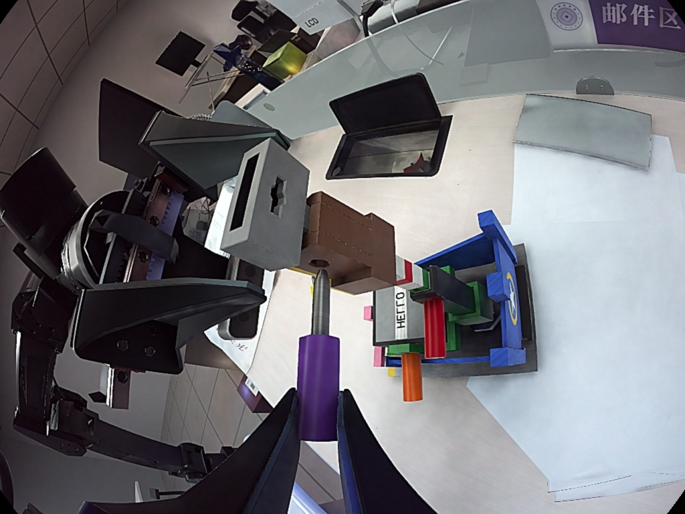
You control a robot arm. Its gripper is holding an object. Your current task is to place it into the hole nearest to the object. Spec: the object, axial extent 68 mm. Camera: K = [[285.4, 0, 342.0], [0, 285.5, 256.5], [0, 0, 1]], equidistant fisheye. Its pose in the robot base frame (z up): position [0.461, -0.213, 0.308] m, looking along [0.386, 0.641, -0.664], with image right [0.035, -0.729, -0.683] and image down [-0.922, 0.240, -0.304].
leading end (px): (322, 270)
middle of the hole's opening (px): (319, 263)
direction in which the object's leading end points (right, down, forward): [0.00, -0.85, 0.52]
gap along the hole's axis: 2.6 mm
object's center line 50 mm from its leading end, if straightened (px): (316, 391)
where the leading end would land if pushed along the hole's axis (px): (322, 264)
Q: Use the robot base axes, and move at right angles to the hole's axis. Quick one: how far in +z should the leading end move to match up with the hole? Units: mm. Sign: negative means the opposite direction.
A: 2.3
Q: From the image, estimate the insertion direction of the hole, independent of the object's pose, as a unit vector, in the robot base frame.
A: [1.00, 0.00, 0.00]
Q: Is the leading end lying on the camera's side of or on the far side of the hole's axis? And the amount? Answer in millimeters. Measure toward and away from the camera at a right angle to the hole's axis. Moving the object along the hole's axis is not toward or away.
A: far side, 1.6 mm
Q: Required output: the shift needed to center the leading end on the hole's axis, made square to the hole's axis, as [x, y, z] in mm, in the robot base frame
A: [0.0, -0.1, 2.3]
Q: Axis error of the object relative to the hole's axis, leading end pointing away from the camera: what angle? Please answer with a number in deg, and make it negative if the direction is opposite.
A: 9.0
